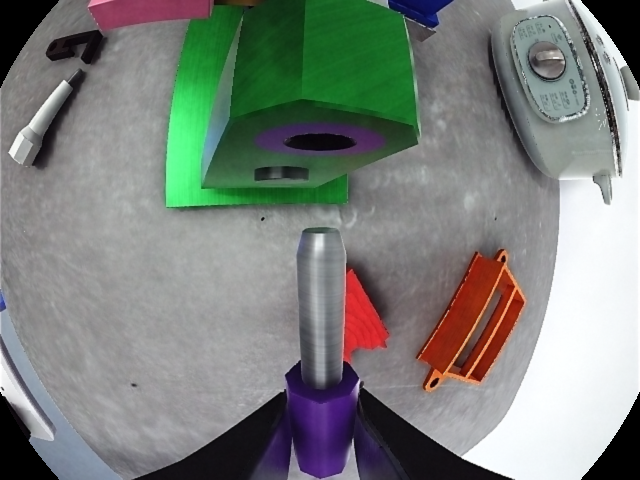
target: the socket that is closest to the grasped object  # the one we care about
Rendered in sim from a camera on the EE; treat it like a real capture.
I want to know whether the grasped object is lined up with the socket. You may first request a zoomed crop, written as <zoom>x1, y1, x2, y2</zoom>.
<zoom>120, 30, 510, 420</zoom>
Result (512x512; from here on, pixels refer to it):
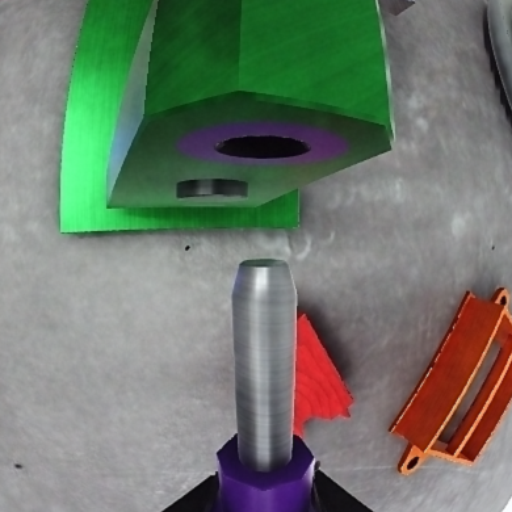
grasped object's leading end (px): (263, 261)
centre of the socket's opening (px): (262, 147)
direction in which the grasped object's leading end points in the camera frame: [-0.01, -0.99, -0.16]
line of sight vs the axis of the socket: 76.8 degrees
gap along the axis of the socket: 12.7 mm
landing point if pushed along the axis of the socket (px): (263, 156)

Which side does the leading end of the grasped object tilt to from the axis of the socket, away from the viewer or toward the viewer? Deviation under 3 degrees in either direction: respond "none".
none

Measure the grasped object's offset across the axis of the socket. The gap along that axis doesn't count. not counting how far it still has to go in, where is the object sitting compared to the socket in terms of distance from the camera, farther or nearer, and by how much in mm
farther, 4.6 mm

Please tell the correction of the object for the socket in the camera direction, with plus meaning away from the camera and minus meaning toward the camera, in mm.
-4.6 mm
